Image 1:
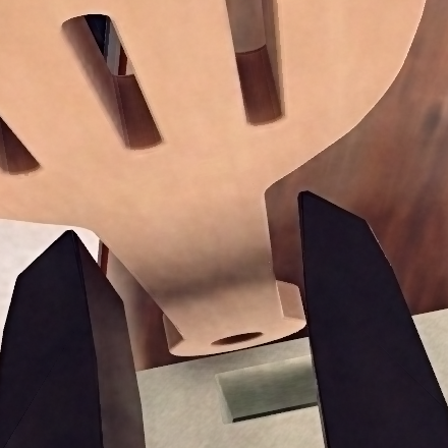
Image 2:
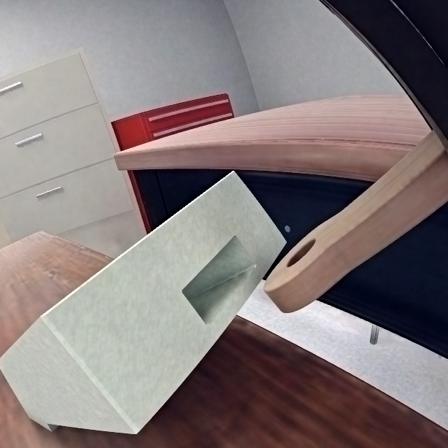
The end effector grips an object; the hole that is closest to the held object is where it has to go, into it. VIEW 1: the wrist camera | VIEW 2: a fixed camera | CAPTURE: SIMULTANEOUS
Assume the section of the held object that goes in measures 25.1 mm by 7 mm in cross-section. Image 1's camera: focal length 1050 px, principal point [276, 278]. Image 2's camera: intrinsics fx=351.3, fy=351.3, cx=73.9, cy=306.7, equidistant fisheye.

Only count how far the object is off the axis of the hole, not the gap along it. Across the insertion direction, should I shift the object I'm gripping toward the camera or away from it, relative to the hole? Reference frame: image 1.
I should shift it toward the camera.
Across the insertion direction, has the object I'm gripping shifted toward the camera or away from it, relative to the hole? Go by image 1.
It has shifted away from the camera.
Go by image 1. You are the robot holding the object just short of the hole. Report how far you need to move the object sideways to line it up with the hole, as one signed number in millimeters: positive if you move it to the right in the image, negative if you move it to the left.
+7.3 mm
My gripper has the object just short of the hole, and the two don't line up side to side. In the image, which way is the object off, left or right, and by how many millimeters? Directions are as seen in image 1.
Left, 7.3 mm
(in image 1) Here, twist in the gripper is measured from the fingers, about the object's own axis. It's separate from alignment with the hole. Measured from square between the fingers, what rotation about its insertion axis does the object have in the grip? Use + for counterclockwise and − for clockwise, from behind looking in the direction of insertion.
4°
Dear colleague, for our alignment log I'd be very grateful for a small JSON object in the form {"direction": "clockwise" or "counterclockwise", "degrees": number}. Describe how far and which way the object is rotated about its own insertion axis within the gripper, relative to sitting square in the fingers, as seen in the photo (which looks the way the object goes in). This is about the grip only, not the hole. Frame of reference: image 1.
{"direction": "counterclockwise", "degrees": 4}
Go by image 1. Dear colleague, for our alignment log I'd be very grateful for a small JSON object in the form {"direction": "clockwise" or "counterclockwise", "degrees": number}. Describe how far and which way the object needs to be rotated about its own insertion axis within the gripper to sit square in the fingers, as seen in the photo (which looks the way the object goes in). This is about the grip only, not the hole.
{"direction": "clockwise", "degrees": 4}
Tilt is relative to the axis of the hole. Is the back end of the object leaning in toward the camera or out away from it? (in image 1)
toward
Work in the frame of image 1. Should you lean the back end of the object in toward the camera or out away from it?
away
